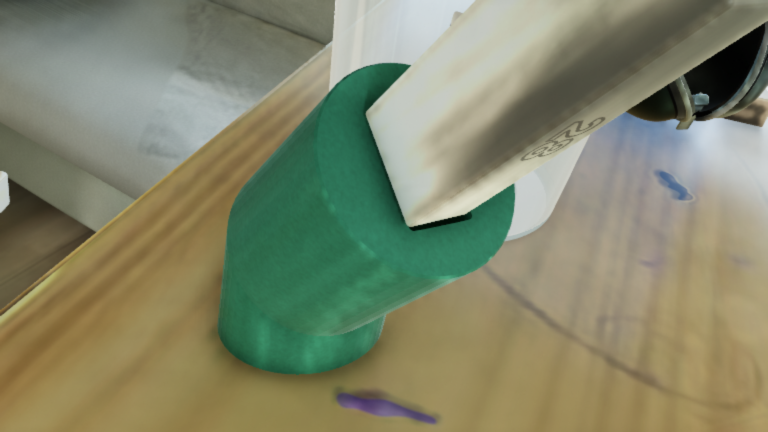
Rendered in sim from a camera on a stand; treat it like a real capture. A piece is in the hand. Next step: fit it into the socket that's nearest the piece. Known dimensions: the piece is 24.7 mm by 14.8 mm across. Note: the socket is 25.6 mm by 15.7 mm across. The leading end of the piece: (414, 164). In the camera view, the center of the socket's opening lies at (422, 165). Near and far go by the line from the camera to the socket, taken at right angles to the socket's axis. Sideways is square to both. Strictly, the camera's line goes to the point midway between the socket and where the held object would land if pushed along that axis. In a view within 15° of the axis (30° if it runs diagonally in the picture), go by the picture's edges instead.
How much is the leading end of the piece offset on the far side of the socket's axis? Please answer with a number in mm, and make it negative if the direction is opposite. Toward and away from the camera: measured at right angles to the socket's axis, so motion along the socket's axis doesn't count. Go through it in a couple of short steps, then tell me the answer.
Leading end at (414, 164), socket at (422, 165)
Gap along the axis ≈ 1.4 mm
Pushed straight in, it lands at (411, 166)
Its miss has a component of 9.5 px to the near side
Scale that way ≈ 3.9 px/mm
Offset = 9.5 / 3.9 = 2.4 mm
Answer: -2.4
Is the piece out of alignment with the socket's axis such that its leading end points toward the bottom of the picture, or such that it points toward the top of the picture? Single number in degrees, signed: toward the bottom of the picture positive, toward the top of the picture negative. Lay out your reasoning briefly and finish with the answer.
Leading end at (414, 164)
50 mm back along its center line: (585, 26)
If it were straight, that would be at (588, 31)
The difference has a component of 6.0 px toward the top of the picture
At about 6.87 px/mm, that's 6.0 / 6.87 = 0.9 mm
Its back end leans asin(0.9 / 50) = 1° that way, so its leading end points toward the bottom of the picture
Answer: 1
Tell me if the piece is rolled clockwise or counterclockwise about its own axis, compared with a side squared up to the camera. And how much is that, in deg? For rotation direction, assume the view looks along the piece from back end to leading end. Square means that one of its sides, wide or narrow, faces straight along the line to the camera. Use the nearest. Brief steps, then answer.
Across its leading end, its midline runs from (393, 108) to (436, 221)
Square to the camera, that would run from (375, 115) to (454, 212)
So it's rolled about 23° clockwise
Answer: clockwise, 23°
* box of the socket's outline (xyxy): [369, 104, 473, 232]
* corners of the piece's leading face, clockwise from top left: (362, 112), (423, 104), (466, 214), (406, 228)
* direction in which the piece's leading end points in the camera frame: [-0.46, 0.35, 0.81]
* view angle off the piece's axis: 40°
